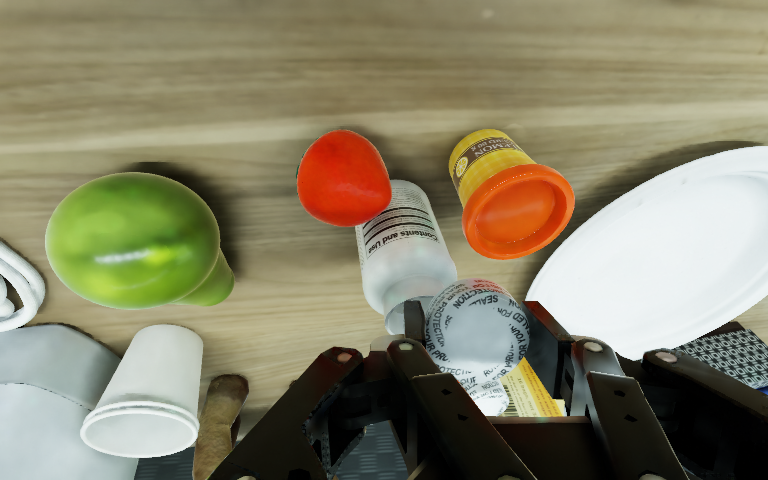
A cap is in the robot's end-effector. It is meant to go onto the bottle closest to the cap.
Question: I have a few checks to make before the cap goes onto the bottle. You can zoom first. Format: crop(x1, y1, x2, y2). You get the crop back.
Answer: crop(310, 160, 600, 450)
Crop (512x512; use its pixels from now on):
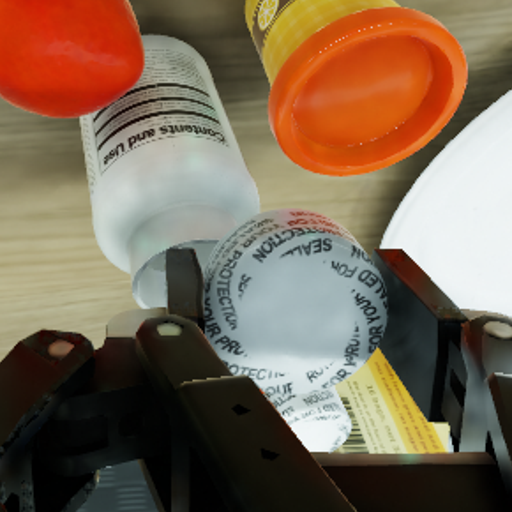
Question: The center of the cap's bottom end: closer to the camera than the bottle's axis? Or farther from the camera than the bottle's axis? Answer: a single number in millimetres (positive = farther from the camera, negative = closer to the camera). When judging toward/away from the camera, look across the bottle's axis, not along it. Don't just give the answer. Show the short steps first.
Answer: Leading end at (284, 281), bottle at (193, 281)
Gap along the axis ≈ 8.8 mm
Pushed straight on, it lands at (273, 253)
Its miss has a component of 3.8 px closer to the camera
Scale that way ≈ 2.44 px/mm
Offset = 3.8 / 2.44 = 1.6 mm
Final answer: -1.6
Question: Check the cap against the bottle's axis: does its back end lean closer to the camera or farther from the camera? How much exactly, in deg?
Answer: closer, 27°
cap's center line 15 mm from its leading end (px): (297, 313)
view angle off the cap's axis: 28°
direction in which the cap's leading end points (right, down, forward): [0.04, -0.27, 0.96]
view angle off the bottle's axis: 54°
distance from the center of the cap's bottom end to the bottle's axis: 21.1 mm
